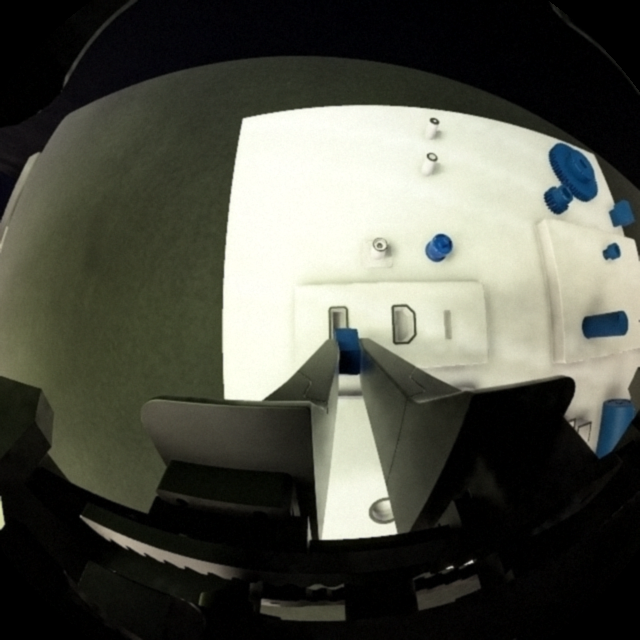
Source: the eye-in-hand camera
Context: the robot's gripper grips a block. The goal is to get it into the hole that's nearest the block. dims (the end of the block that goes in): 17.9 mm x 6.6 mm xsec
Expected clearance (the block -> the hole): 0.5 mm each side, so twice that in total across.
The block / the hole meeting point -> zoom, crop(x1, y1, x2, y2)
crop(280, 290, 410, 420)
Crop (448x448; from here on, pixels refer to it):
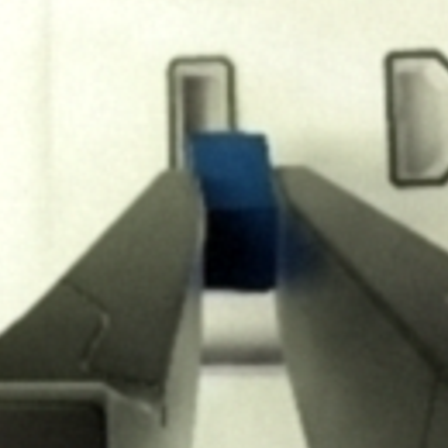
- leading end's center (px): [221, 195]
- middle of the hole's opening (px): [202, 126]
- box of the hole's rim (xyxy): [177, 66, 227, 187]
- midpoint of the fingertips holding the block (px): [223, 210]
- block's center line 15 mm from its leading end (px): [230, 224]
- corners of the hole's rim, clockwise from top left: [177, 67], [223, 66], [227, 186], [180, 187]
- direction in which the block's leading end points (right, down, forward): [0.02, -0.14, 0.99]
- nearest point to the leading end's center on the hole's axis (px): [198, 115]
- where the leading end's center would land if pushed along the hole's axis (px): [221, 194]
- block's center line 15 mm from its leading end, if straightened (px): [220, 196]
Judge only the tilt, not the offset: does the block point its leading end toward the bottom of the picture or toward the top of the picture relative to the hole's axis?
up
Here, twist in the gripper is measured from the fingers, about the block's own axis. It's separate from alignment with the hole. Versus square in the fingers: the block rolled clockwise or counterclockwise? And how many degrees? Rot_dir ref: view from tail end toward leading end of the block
0 degrees
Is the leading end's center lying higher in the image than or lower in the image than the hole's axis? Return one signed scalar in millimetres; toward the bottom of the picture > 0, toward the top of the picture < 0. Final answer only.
+11
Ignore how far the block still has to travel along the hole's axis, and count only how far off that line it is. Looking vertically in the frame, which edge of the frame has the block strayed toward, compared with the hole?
The bottom edge
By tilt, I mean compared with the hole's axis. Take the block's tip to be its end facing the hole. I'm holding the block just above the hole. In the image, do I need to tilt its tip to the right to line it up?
Yes
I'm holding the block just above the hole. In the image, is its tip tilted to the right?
No
